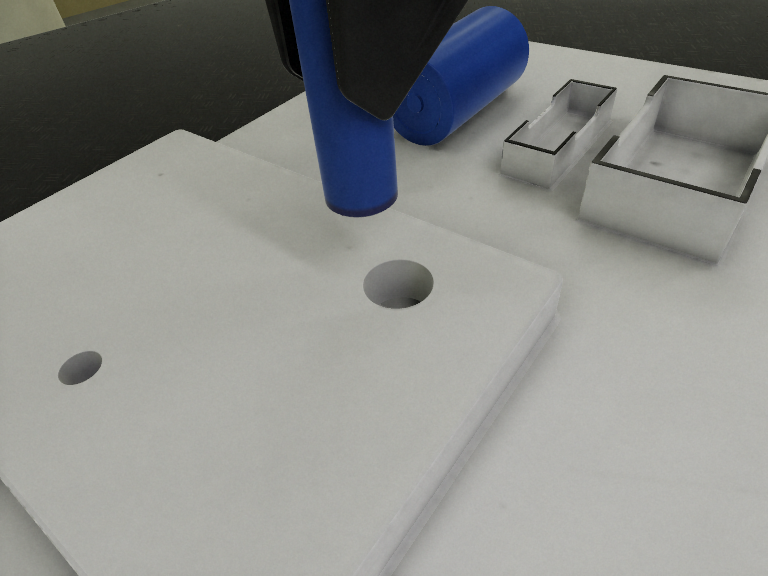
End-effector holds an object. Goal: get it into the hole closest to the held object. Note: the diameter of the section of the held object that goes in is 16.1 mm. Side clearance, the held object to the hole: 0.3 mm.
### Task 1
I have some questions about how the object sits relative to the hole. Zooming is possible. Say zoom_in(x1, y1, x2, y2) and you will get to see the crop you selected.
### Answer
zoom_in(190, 40, 500, 350)
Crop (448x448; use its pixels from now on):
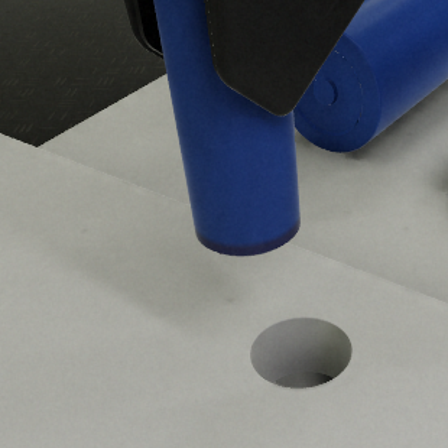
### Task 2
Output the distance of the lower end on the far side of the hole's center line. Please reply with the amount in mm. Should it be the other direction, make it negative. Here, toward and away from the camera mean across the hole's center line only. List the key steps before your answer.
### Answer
Lower end at (248, 227), hole at (300, 350)
Gap along the axis ≈ 21.8 mm
Pushed straight in, it lands at (261, 333)
Its miss has a component of 21.2 px to the far side
Scale that way ≈ 4.03 px/mm
Offset = 21.2 / 4.03 = 5.3 mm
=> 5.3
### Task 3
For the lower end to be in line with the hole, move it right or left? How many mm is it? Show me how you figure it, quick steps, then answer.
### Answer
Lower end at (248, 227), hole at (300, 350)
Gap along the axis ≈ 21.8 mm
Pushed straight in, it lands at (261, 333)
Its miss has a component of 36.9 px left
Scale that way ≈ 5.91 px/mm
Offset = 36.9 / 5.91 = 6.2 mm
=> Right, 6.2 mm
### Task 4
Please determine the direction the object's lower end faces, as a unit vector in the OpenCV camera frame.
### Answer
[0.07, 0.73, 0.68]
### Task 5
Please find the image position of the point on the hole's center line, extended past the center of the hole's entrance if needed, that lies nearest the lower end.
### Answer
(292, 243)
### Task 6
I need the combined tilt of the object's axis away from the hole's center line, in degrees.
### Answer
1°
